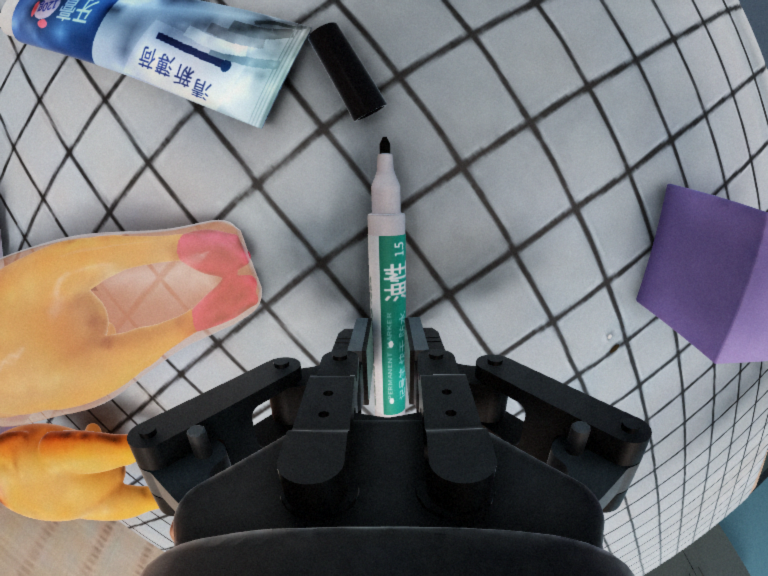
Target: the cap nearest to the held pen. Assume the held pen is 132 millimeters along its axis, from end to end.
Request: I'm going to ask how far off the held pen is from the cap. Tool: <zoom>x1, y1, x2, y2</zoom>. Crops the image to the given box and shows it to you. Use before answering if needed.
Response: <zoom>320, 100, 450, 230</zoom>
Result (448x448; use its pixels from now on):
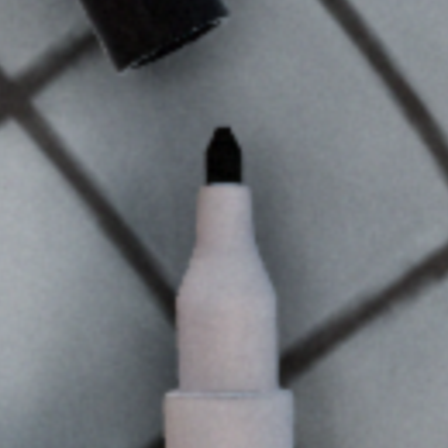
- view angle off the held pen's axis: 81.6 degrees
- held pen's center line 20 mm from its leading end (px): (226, 295)
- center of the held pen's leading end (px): (222, 127)
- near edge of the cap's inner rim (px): (173, 41)
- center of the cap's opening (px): (175, 45)
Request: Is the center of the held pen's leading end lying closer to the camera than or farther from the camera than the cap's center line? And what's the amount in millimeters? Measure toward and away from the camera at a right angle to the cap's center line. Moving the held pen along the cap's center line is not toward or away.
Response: Can't tell exactly from this view: somewhere between 6.0 mm closer and 13.0 mm farther. I'd look again from closer, or from another side.
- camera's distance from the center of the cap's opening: 14.9 cm
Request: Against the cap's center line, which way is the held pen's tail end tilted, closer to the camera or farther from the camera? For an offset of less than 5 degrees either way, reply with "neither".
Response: closer
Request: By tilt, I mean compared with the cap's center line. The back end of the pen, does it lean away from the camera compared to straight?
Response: No
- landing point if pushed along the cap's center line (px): (176, 44)
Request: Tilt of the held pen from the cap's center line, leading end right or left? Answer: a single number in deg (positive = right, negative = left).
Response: 26.7
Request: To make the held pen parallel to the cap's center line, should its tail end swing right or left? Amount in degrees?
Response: 26.7 degrees right
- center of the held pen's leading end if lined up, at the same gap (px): (221, 127)
